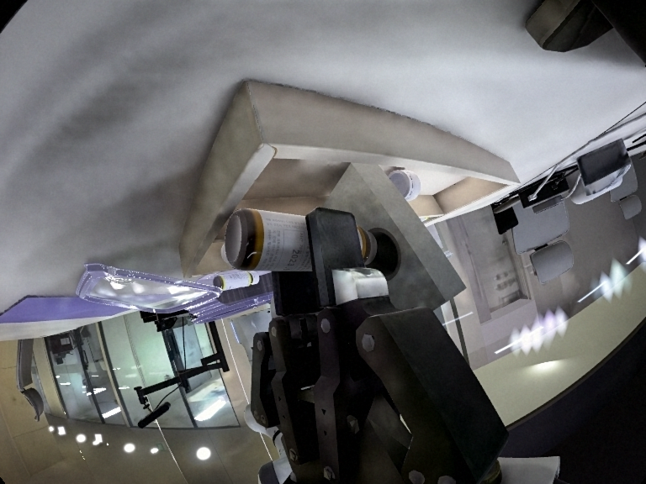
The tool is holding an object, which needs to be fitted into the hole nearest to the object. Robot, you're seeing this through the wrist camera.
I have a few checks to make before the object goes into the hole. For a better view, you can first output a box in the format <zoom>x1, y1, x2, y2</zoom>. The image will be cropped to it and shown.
<zoom>140, 120, 430, 410</zoom>
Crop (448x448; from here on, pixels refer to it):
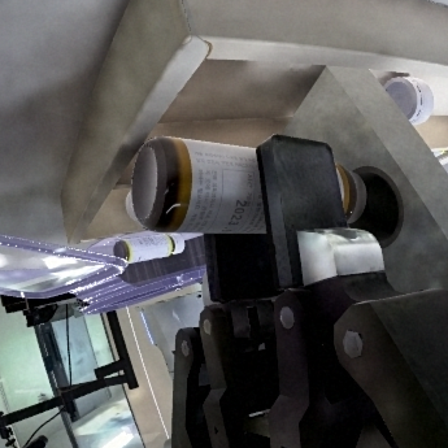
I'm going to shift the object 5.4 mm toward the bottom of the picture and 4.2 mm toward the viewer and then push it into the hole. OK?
Not yet. Tilt the object's back end 11° toward the bottom of the picture and 2° away from the viewer, pivoting on its leading end. Then make that move, and guide it straight in.
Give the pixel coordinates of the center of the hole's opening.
[369, 208]
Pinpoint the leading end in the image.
[346, 197]
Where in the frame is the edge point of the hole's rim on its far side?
[344, 213]
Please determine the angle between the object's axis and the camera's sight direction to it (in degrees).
43°
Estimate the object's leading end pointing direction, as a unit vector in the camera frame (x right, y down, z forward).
[0.78, 0.06, 0.62]
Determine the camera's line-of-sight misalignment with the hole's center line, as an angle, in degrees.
41°
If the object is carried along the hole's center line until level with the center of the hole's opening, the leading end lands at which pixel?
[357, 195]
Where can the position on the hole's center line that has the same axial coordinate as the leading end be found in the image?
[359, 211]
